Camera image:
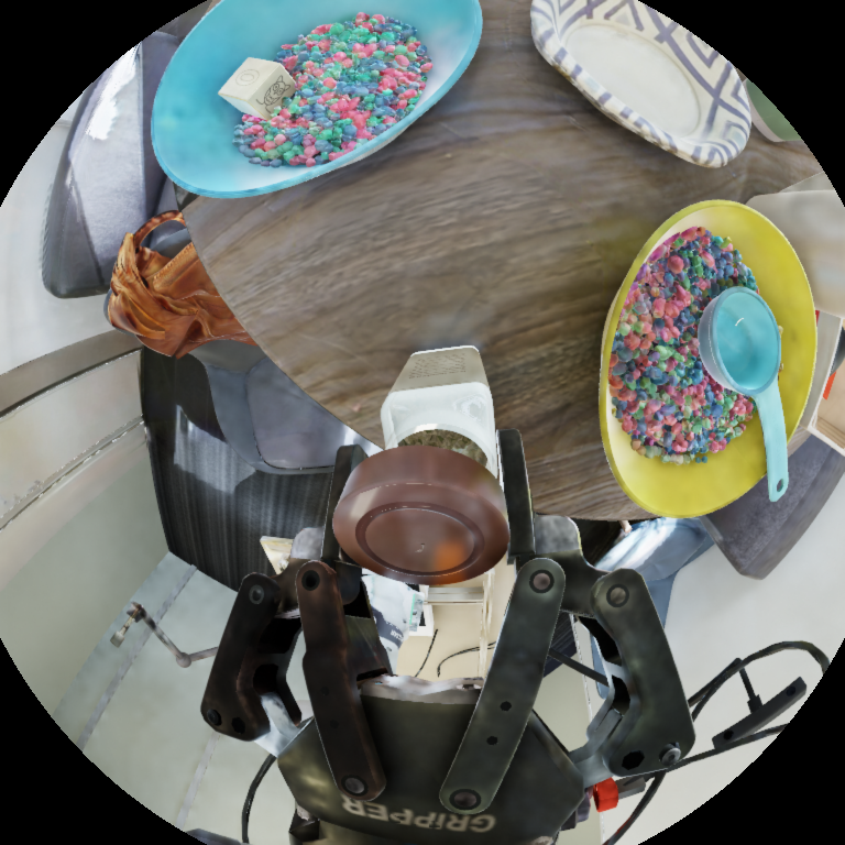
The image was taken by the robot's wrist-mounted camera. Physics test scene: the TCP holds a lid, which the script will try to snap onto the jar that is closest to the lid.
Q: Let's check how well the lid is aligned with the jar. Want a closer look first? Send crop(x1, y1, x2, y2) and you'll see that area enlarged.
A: crop(290, 340, 520, 570)
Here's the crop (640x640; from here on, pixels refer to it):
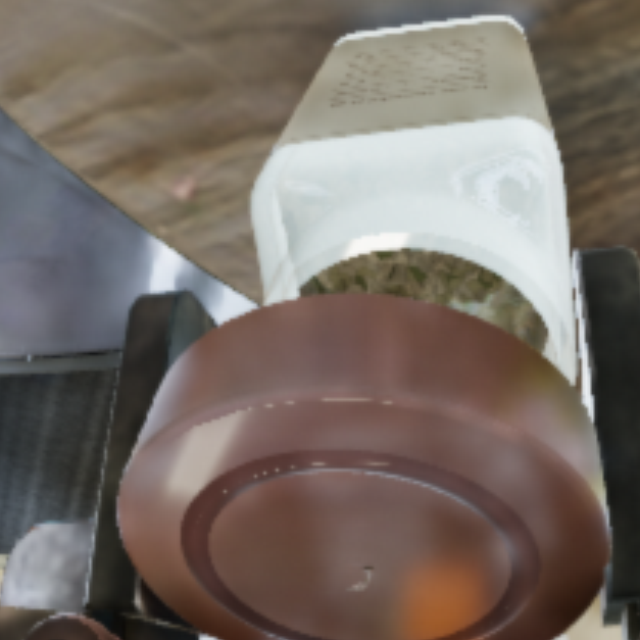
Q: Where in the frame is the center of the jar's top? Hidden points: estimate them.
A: [409, 381]
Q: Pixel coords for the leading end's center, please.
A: [371, 469]
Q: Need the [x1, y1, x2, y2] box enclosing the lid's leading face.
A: [153, 291, 598, 592]
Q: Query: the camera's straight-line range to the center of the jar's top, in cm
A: 10.6 cm
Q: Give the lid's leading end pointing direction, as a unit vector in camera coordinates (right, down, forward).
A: [0.10, -0.55, 0.83]
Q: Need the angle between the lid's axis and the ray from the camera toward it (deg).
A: 49°
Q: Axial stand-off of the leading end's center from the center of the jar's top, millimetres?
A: 18.9 mm
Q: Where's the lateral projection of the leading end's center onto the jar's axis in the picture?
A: [398, 488]
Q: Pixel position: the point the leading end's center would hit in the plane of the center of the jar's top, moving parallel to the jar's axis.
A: [387, 364]
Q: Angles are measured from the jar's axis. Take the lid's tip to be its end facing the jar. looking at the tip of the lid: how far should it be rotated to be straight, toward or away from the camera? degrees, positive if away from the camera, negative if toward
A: +8°
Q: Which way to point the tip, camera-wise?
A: Away from the camera.
